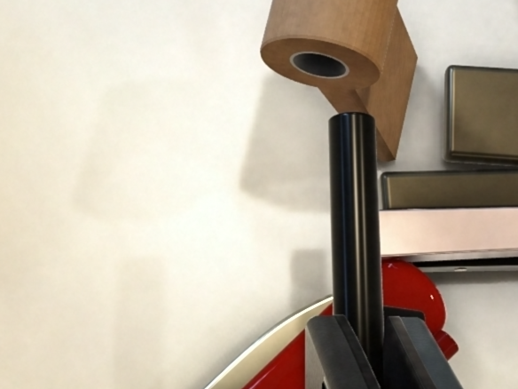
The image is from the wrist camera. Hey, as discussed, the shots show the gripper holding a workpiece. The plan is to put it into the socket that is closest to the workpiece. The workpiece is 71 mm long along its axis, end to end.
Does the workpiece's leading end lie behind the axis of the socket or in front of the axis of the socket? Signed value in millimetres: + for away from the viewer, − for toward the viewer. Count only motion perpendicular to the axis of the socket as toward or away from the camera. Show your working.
Leading end at (351, 119), socket at (319, 65)
Gap along the axis ≈ 10.6 mm
Pushed straight in, it lands at (363, 66)
Its miss has a component of 7.2 px toward the viewer
Scale that way ≈ 2.05 px/mm
Offset = 7.2 / 2.05 = 3.5 mm
=> -3.5
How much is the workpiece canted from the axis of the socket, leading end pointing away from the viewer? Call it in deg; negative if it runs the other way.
0
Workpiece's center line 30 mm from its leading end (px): (356, 278)
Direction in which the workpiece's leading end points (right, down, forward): [0.02, -0.97, 0.23]
